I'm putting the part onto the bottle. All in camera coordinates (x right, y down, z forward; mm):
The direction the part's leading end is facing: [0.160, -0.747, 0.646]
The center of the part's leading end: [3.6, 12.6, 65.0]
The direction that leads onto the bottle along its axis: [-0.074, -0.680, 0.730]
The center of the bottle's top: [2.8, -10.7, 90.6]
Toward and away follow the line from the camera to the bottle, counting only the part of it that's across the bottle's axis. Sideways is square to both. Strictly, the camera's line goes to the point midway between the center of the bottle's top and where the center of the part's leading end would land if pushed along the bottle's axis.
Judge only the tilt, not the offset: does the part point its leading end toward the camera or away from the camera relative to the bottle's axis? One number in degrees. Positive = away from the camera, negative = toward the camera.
-4

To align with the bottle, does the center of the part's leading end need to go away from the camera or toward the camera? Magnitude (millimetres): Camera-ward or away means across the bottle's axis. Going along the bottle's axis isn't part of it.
Away, 0.6 mm

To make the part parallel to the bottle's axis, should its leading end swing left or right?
Left

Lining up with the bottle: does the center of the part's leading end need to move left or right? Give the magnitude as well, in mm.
Right, 1.8 mm
